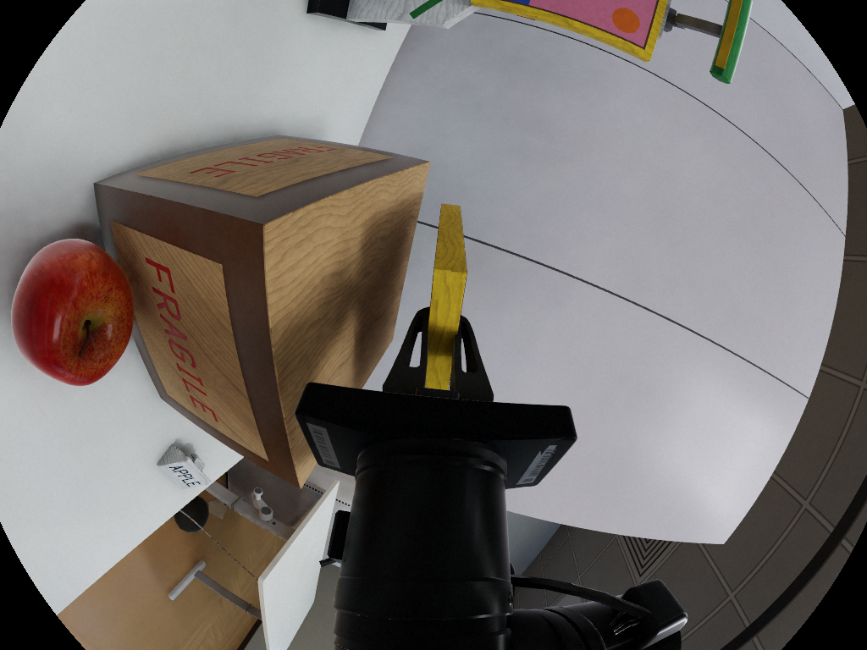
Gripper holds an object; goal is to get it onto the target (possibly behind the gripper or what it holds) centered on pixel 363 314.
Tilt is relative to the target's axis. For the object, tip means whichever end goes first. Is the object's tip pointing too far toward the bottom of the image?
Yes
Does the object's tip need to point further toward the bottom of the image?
No
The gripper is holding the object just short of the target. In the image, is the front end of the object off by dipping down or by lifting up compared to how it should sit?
down
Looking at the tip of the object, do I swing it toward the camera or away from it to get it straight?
Away
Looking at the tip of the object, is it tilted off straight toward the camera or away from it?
Toward
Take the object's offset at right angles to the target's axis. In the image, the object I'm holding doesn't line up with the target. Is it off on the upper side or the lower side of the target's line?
upper
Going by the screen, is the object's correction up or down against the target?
The correction is down on the screen.
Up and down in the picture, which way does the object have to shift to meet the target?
Down
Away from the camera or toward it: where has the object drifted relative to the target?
Away from it
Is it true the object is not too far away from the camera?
No
